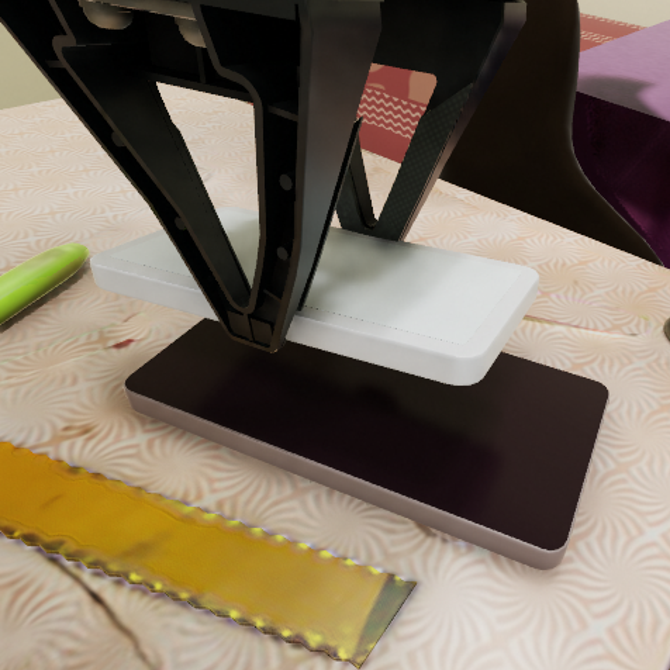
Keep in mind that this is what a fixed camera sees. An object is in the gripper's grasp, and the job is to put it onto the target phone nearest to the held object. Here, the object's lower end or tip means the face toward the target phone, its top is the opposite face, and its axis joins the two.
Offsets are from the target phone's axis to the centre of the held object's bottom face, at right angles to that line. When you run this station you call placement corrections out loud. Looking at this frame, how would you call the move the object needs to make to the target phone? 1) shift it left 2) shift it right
2

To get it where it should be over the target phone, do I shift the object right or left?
right

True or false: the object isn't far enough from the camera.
False

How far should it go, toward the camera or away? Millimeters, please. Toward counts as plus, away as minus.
+3 mm

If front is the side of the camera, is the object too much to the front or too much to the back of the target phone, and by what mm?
Too much to the back, 3 mm.

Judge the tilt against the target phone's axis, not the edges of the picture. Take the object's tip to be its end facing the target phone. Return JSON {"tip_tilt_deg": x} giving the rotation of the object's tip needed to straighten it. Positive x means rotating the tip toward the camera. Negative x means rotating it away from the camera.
{"tip_tilt_deg": -8.6}

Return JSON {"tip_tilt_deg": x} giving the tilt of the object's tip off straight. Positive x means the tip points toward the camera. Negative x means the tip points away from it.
{"tip_tilt_deg": 8.6}

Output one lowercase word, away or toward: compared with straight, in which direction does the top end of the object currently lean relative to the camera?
away
